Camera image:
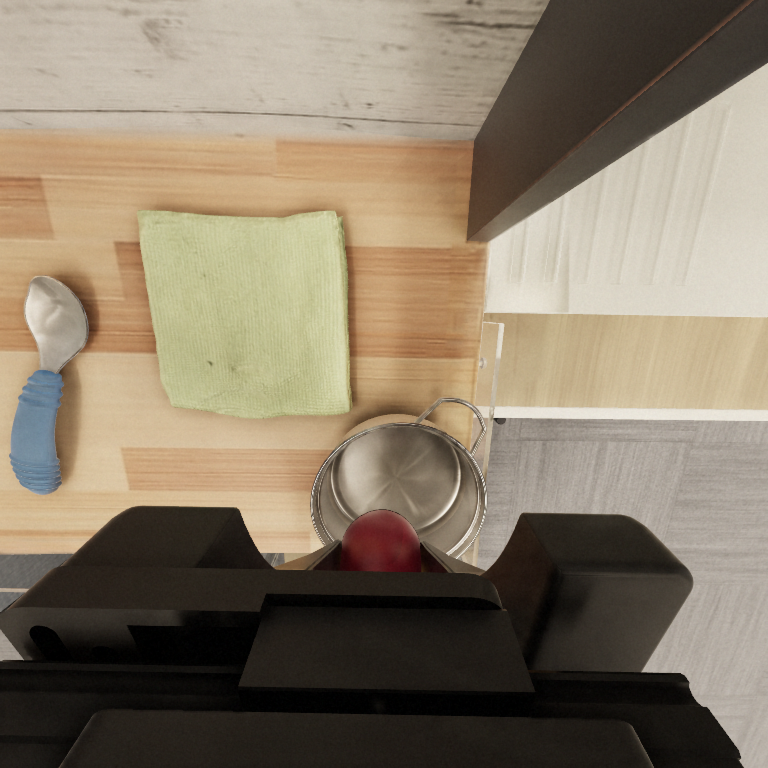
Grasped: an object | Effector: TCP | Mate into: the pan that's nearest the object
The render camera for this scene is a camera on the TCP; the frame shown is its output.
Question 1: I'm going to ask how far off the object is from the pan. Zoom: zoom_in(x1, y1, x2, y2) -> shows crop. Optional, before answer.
zoom_in(190, 310, 590, 710)
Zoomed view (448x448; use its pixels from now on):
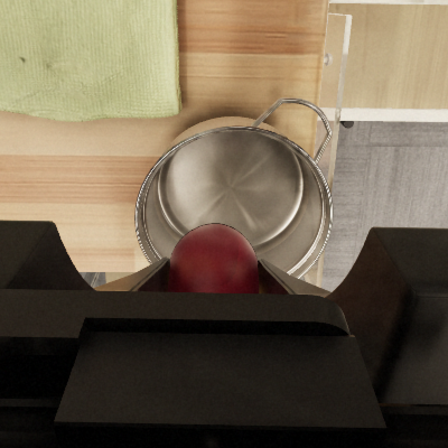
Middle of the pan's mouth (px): [234, 221]
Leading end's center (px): [213, 267]
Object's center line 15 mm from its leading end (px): [212, 287]
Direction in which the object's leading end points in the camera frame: [0.00, -0.01, 1.00]
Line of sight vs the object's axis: 30°
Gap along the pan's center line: 11 mm
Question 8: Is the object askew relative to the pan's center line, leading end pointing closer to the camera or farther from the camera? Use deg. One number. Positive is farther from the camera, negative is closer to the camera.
13
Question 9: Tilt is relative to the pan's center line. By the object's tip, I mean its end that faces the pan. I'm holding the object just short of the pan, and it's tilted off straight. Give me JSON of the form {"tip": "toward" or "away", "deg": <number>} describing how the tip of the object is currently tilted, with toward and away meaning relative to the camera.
{"tip": "away", "deg": 13}
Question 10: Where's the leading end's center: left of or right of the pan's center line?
Left
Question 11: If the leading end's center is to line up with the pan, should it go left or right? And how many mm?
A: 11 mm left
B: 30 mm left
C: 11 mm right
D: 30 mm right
C
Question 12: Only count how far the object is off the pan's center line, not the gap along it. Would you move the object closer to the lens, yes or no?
Yes
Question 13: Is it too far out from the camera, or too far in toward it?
Too far out from the camera, 16 mm.
